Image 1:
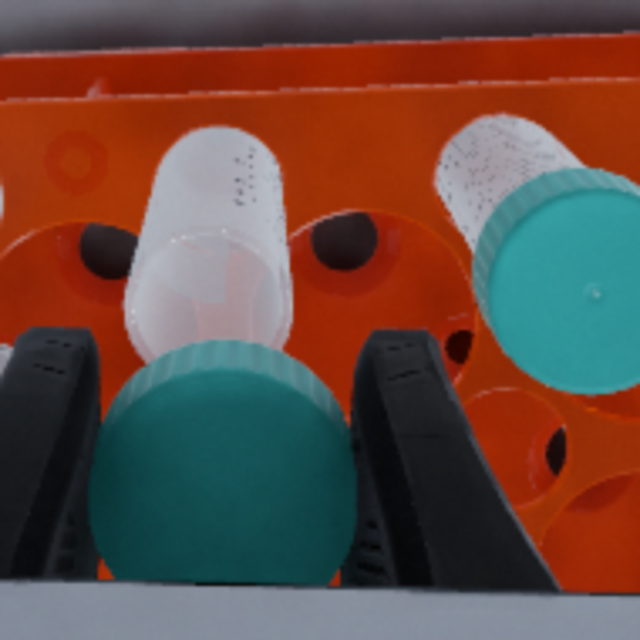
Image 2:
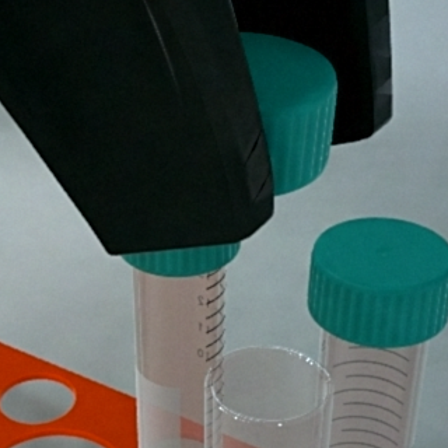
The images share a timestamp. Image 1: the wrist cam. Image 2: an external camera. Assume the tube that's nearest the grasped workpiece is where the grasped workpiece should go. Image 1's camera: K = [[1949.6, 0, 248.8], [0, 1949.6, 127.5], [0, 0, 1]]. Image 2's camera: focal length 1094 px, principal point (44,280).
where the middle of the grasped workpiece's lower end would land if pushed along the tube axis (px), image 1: (228,356)
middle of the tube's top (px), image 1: (208,308)
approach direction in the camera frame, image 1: [0.00, -0.16, 0.99]
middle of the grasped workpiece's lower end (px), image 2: (233,152)

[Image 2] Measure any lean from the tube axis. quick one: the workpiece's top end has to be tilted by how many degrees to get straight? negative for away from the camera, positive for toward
-2°

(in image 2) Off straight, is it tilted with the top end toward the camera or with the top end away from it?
Top toward

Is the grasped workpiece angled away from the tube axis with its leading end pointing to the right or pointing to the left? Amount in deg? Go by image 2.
3° left

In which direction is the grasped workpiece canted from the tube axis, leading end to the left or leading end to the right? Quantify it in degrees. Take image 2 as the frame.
3° left
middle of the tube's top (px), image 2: (268,383)
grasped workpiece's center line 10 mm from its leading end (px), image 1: (223,502)
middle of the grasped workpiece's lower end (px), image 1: (224,467)
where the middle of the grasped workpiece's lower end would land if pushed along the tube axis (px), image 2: (228,378)
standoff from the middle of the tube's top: 33.5 mm
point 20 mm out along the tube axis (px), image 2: (274,255)
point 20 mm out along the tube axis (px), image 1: (203,364)

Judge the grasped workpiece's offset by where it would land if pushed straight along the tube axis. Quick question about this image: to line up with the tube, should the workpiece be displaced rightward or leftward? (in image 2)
It should be displaced rightward.

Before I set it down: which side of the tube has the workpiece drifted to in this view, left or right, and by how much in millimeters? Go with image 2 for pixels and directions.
Left, 5.2 millimeters

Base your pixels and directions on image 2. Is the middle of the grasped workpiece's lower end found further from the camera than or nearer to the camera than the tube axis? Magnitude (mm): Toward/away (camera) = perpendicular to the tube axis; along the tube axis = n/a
0.7 mm further

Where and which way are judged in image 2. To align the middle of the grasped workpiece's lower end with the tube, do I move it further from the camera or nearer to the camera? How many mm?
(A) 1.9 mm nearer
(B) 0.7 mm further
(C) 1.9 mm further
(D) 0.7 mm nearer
D
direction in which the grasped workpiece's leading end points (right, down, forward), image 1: [0.00, -0.10, 1.00]

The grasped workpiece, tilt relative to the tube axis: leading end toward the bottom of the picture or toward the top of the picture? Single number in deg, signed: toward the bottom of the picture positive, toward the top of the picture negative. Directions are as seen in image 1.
3
